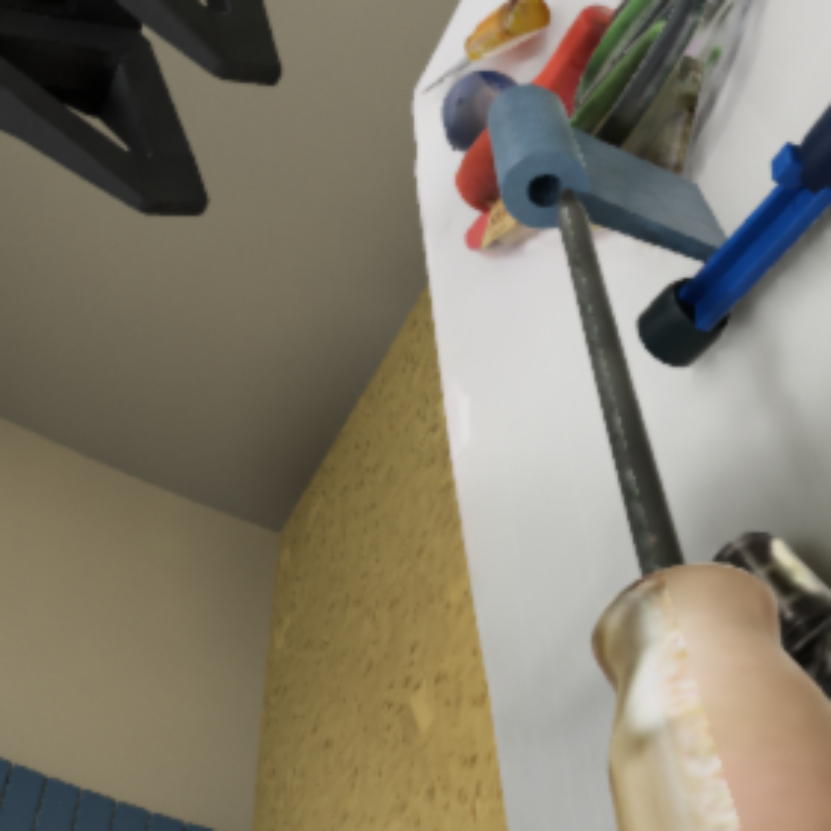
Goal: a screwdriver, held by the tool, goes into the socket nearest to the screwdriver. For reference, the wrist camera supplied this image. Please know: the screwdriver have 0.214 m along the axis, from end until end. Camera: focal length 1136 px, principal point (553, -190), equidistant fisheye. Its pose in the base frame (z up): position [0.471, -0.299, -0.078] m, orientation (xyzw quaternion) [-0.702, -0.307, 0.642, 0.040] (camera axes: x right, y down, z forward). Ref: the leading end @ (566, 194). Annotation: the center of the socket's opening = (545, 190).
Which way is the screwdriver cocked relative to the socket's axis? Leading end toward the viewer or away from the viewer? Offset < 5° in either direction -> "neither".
neither
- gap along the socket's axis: 0.4 mm
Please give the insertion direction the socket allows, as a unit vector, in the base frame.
[-0.96, -0.28, 0.00]
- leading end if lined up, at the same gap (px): (546, 191)
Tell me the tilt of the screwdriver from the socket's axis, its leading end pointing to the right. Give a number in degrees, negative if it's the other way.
0
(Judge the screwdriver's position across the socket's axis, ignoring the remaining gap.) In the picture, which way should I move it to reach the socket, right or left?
left
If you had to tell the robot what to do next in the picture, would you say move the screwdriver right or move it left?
I'd say move it left.
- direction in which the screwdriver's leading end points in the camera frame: [-0.11, -0.12, 0.99]
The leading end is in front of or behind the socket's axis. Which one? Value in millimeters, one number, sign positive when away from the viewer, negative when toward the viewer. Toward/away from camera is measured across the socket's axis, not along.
+1.9
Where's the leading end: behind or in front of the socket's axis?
behind
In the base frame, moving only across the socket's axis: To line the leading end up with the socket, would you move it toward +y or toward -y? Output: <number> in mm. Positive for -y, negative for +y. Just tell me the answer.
+1.2
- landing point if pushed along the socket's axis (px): (566, 193)
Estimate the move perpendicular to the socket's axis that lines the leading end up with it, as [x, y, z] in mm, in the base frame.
[0.4, -1.2, 4.3]
